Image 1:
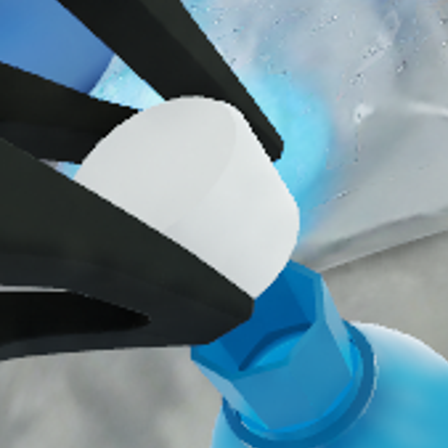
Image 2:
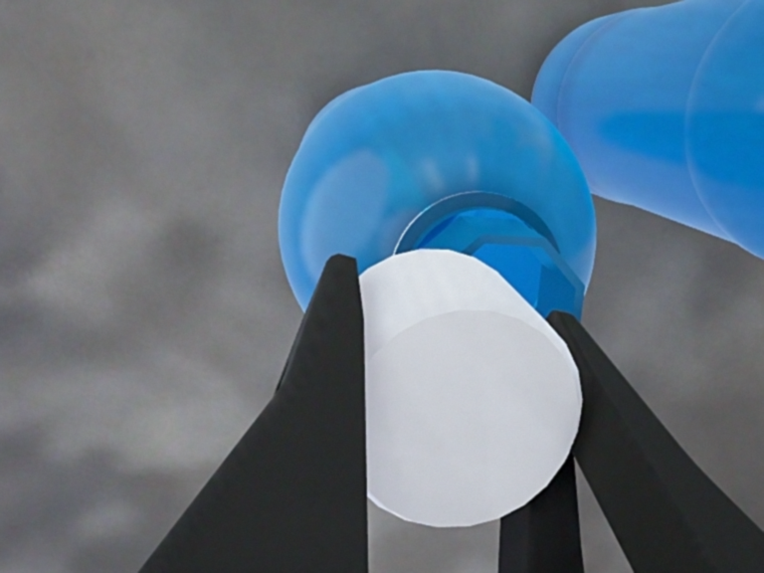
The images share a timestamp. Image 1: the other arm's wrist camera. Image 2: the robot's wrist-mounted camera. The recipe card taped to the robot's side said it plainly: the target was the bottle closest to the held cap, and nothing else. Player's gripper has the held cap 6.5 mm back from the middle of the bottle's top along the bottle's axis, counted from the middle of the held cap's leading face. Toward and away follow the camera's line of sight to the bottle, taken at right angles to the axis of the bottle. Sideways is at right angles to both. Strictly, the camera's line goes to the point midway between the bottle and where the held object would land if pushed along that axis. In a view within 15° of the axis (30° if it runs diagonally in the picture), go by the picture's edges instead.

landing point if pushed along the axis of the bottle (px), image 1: [226, 267]
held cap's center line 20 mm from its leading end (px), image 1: [158, 183]
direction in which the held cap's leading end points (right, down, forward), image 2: [-0.14, -0.28, 0.95]
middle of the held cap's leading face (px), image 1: [213, 246]
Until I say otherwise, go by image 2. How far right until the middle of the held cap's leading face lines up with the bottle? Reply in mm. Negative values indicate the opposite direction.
13
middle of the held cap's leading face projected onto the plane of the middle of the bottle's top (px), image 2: [421, 339]
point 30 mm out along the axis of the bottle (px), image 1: [186, 206]
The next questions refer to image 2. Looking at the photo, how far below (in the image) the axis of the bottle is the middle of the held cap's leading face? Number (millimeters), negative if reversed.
4
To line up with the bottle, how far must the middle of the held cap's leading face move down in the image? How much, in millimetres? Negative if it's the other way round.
-4
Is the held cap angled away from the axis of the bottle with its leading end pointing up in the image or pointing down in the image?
up
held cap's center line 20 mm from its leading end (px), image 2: [456, 408]
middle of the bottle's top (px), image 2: [505, 311]
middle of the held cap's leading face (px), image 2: [426, 351]
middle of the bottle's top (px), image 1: [255, 315]
